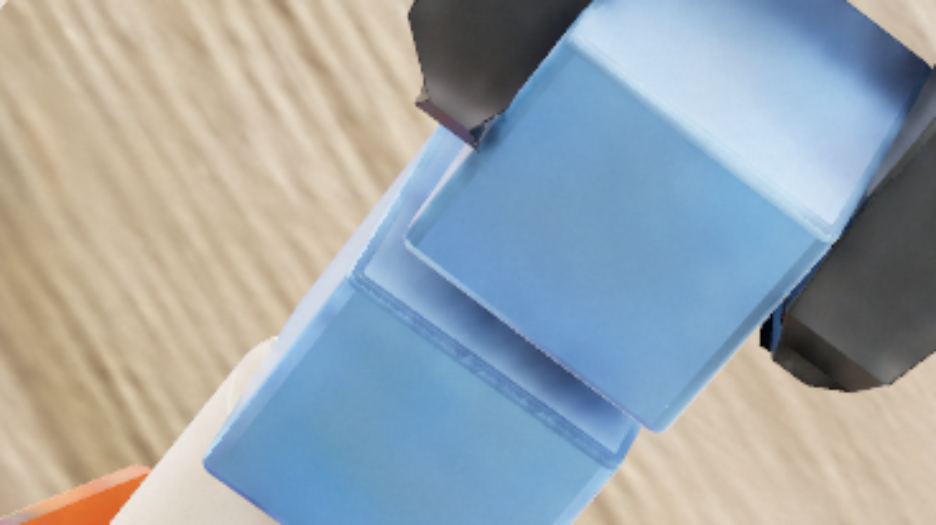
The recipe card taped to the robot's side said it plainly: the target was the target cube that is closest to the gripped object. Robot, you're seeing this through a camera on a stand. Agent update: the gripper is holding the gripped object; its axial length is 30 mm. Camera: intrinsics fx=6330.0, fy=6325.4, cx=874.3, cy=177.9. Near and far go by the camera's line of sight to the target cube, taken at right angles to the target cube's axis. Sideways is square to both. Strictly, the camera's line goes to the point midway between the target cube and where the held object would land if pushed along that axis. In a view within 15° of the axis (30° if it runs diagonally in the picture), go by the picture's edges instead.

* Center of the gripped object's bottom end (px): (583, 256)
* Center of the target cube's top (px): (534, 285)
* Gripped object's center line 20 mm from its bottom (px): (698, 122)
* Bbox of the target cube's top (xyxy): [346, 108, 713, 469]
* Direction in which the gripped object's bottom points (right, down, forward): [-0.53, 0.60, 0.60]
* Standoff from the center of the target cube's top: 4.2 mm
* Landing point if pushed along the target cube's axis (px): (560, 285)
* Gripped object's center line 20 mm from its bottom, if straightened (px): (698, 115)
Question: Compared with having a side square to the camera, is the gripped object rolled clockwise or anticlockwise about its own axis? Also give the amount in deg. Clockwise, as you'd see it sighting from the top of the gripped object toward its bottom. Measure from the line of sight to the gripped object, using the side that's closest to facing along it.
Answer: 5 deg anticlockwise
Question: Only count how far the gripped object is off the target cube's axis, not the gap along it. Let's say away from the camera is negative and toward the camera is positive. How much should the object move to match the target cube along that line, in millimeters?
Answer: +2.4 mm
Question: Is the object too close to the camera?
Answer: No.
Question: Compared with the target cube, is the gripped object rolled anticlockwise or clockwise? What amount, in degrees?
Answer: 2 deg clockwise
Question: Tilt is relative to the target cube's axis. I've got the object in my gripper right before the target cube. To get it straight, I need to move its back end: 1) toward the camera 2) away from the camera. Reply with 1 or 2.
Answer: 2
